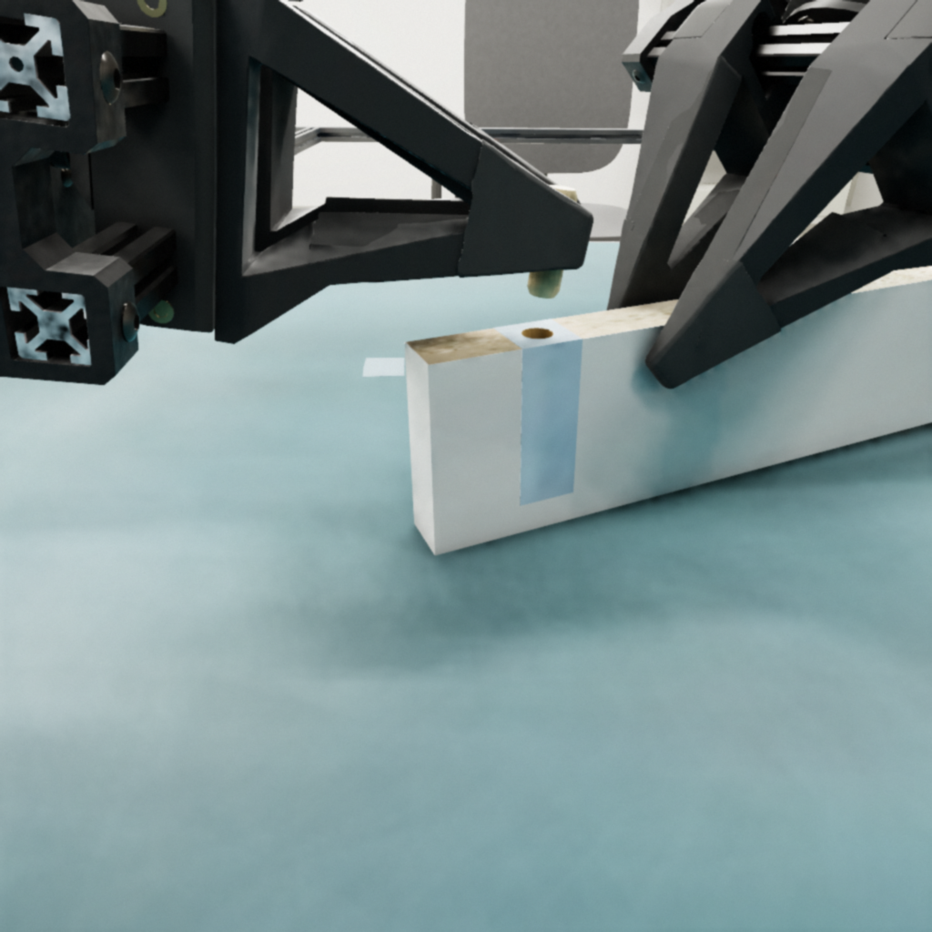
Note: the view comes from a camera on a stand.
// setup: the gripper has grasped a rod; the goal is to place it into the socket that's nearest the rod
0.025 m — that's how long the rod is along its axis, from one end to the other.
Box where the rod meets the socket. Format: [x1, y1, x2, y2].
[440, 160, 650, 370]
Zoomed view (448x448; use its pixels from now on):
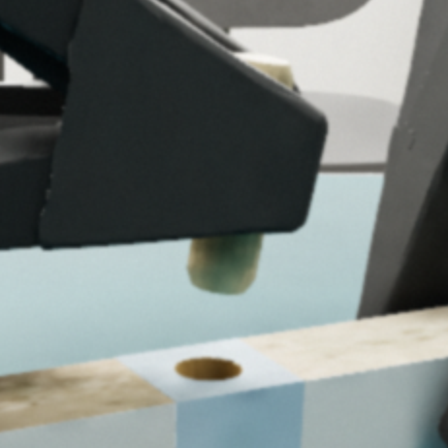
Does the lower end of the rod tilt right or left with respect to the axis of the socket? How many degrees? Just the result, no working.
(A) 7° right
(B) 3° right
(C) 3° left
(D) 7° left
D
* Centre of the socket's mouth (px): (208, 369)
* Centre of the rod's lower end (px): (218, 286)
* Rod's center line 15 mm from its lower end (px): (243, 152)
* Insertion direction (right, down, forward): [0.00, 0.86, 0.50]
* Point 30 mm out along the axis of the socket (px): (224, 102)
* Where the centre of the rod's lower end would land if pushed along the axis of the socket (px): (213, 367)
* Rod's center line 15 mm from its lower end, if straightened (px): (226, 151)
